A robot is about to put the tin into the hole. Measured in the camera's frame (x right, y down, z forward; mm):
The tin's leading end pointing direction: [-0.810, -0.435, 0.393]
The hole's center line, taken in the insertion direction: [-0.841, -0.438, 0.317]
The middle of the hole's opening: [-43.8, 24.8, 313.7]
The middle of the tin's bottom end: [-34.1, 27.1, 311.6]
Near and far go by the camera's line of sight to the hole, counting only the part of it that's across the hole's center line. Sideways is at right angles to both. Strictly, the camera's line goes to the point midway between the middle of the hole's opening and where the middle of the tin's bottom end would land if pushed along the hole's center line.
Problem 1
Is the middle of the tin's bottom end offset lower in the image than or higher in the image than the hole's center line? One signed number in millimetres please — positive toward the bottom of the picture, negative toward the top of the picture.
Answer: -2.6
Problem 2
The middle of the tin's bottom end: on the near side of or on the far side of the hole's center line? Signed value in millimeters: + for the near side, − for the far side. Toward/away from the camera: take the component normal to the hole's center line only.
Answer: -0.7
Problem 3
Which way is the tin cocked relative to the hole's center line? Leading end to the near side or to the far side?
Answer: Far side
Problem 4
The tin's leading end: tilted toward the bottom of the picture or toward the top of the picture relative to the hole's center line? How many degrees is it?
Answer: Up, 1 degree
